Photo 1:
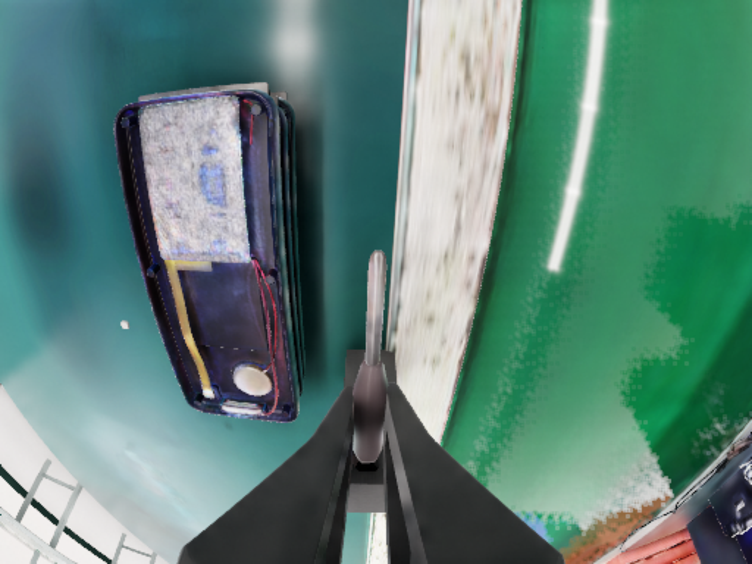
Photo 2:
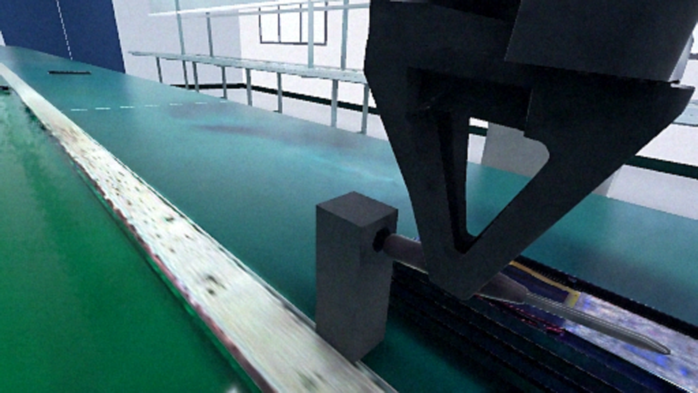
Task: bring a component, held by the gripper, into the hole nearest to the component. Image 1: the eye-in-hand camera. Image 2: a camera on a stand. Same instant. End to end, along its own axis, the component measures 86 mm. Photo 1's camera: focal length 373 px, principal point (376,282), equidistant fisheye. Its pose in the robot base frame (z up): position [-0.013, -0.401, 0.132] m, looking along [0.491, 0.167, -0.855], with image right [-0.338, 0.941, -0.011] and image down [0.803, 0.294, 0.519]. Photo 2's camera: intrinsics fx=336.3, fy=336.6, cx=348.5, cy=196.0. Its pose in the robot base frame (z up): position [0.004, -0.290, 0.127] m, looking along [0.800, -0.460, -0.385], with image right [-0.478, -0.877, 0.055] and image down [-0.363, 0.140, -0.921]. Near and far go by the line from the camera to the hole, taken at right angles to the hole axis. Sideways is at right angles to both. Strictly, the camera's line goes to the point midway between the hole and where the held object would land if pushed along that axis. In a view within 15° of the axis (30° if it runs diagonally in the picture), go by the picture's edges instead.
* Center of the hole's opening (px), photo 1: (366,459)
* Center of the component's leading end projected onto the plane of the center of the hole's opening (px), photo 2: (381,240)
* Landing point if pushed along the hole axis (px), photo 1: (367,458)
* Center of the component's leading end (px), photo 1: (367,454)
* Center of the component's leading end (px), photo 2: (387,243)
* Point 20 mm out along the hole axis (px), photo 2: (422,260)
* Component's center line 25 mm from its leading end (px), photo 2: (442,265)
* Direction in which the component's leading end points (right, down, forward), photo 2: [-0.72, -0.21, 0.66]
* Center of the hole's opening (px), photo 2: (381,239)
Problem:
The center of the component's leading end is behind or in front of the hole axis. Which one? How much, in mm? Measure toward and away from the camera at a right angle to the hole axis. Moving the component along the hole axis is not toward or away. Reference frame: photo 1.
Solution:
0 mm
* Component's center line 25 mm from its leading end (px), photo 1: (369,418)
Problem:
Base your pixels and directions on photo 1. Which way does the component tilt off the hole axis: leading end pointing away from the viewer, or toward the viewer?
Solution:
Away
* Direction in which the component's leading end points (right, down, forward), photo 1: [-0.04, 0.80, 0.60]
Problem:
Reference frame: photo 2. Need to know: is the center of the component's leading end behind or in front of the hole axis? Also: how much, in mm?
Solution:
0 mm
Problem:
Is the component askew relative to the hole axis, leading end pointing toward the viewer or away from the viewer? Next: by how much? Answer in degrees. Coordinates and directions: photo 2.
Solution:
3° away
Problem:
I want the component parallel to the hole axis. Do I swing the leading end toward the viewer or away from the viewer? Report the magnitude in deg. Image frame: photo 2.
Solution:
3° toward
